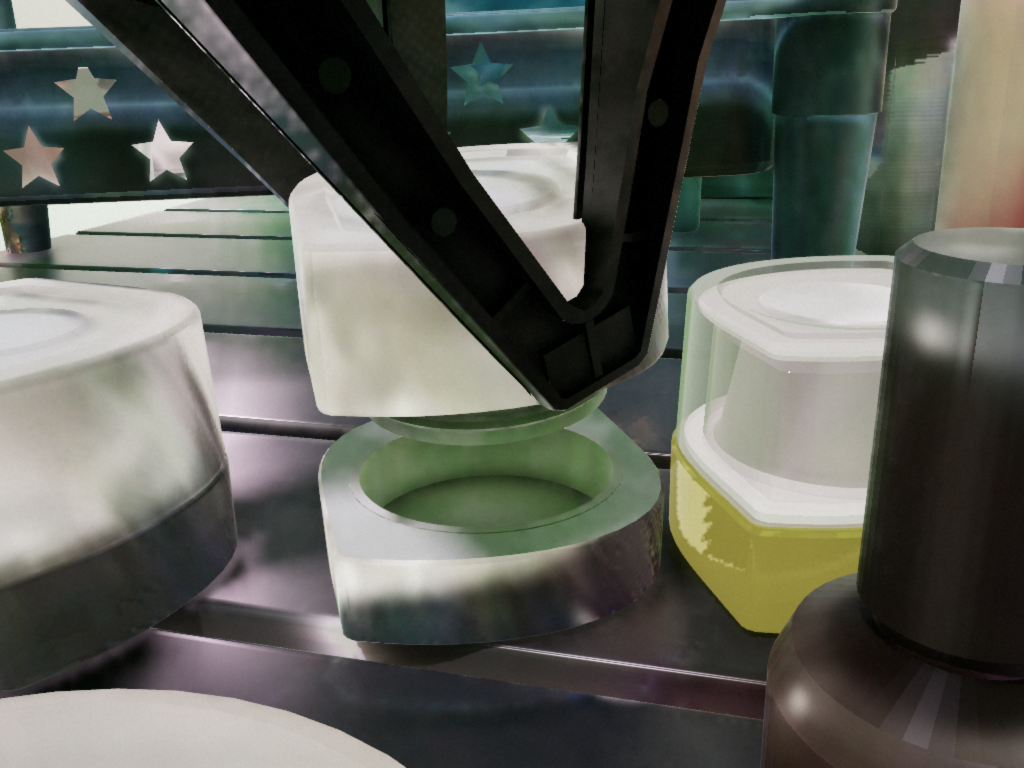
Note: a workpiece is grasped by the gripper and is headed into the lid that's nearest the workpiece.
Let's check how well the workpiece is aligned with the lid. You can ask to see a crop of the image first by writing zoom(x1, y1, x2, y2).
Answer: zoom(280, 240, 800, 760)
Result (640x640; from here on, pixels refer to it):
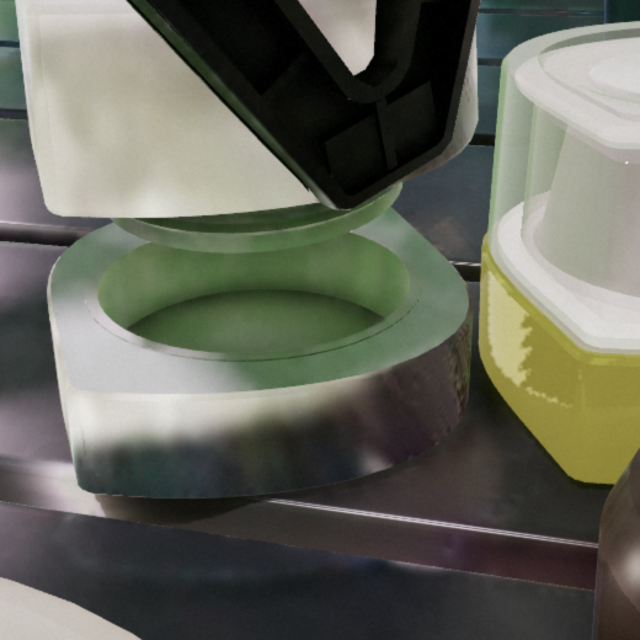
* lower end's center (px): (251, 181)
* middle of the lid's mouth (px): (253, 277)
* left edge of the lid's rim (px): (97, 283)
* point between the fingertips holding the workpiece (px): (239, 82)
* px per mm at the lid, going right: 8.2
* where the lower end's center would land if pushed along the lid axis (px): (255, 278)
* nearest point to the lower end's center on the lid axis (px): (250, 180)
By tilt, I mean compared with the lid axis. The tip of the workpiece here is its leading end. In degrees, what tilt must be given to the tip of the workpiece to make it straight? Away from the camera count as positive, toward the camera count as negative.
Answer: -5.2°
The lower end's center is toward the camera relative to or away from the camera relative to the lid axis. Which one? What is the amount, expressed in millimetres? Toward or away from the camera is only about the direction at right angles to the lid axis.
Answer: 0.3 mm toward
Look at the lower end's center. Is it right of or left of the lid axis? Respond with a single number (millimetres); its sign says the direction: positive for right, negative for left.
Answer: 0.2
